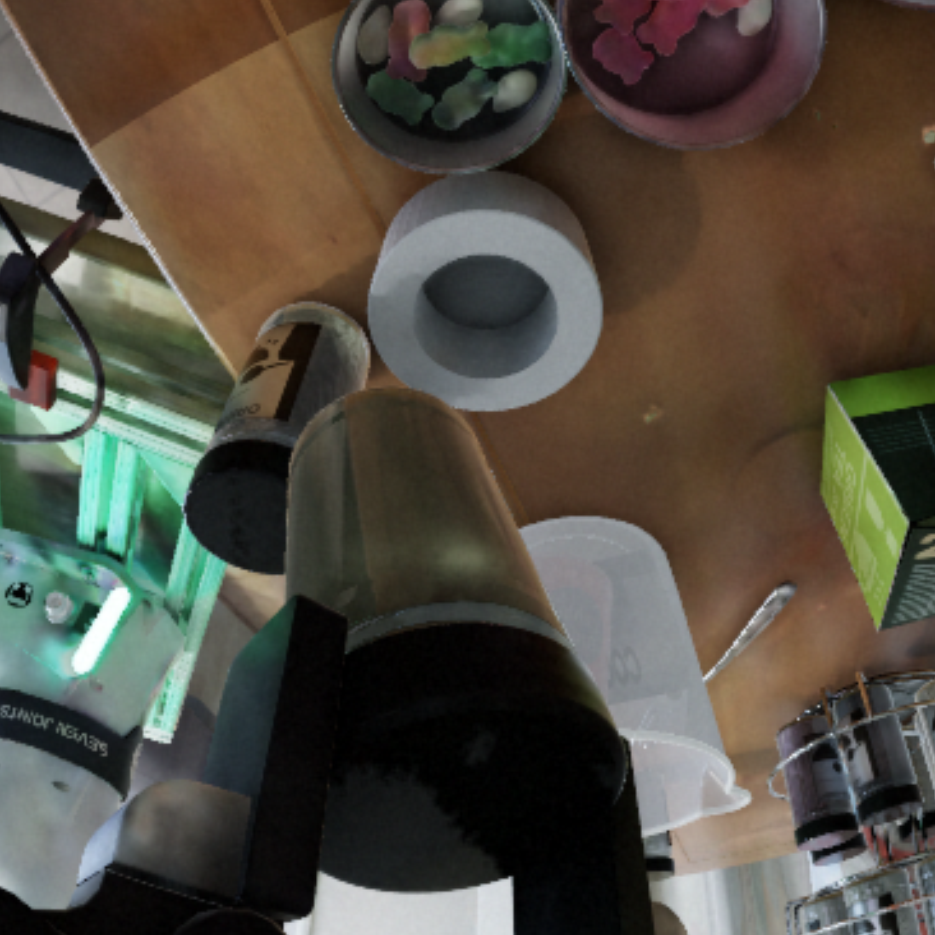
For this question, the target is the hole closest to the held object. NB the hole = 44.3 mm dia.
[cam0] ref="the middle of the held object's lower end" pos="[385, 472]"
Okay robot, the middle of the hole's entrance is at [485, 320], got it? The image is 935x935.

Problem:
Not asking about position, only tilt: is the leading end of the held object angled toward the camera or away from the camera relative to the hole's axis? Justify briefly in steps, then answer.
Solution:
If it were straight, the held object would be seen about 44° from end-on
It's seen about 29° from end-on
Its rear end leans 44 - 29 = 15° toward the camera, so its leading end points away from the camera
Answer: Away
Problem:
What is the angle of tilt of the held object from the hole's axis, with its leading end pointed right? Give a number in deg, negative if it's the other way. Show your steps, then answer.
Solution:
Leading end at [385, 472]
50 mm back along its center line: [415, 617]
If it were straight, that would be at [357, 665]
The difference has a component of 56.9 px right
At about 5.78 px/mm, that's 56.9 / 5.78 = 9.8 mm
Its rear end leans asin(9.8 / 50) = 11° that way, so its leading end points left
Answer: -11
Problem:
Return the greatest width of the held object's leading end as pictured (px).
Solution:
189 px
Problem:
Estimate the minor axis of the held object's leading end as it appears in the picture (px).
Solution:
165 px
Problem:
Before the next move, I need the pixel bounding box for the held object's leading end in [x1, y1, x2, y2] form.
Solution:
[290, 384, 478, 550]
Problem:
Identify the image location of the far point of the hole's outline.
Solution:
[477, 378]
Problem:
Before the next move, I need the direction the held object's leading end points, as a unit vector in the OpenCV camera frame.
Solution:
[-0.21, -0.47, 0.85]
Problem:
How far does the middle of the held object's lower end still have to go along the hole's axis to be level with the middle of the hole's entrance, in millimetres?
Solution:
68.3 mm
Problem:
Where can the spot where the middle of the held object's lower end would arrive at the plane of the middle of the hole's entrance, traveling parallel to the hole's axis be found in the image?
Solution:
[411, 315]
